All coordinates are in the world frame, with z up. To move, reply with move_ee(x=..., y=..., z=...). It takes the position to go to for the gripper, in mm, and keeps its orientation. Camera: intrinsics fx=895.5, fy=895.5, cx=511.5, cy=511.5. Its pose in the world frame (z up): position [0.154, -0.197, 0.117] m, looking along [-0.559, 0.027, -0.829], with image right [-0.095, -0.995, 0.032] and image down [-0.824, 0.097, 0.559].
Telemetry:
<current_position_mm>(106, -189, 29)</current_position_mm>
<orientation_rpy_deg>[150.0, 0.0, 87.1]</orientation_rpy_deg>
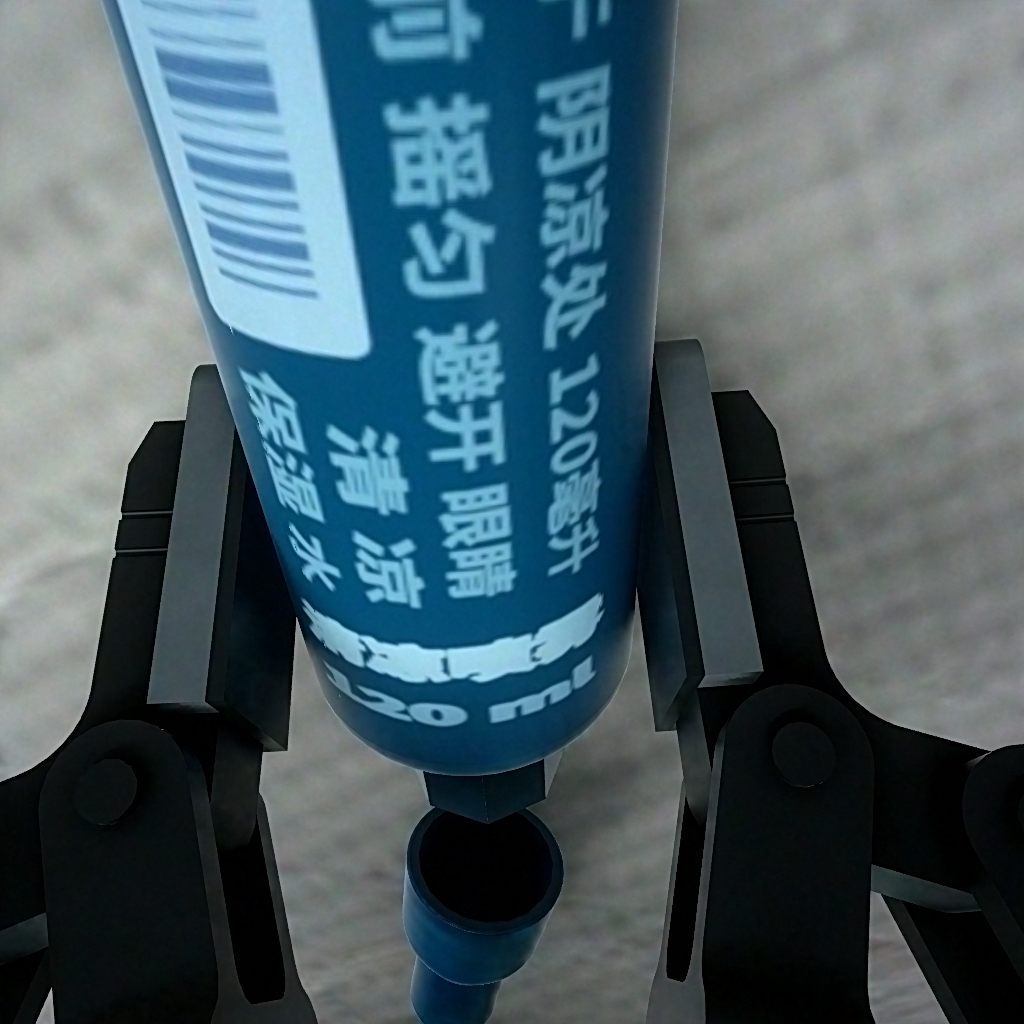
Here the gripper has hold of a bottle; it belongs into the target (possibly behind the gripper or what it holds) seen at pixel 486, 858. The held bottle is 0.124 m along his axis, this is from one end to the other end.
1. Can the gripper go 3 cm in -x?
move_ee(x=76, y=-189, z=29)
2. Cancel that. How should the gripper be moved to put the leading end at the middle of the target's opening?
move_ee(x=68, y=-185, z=20)
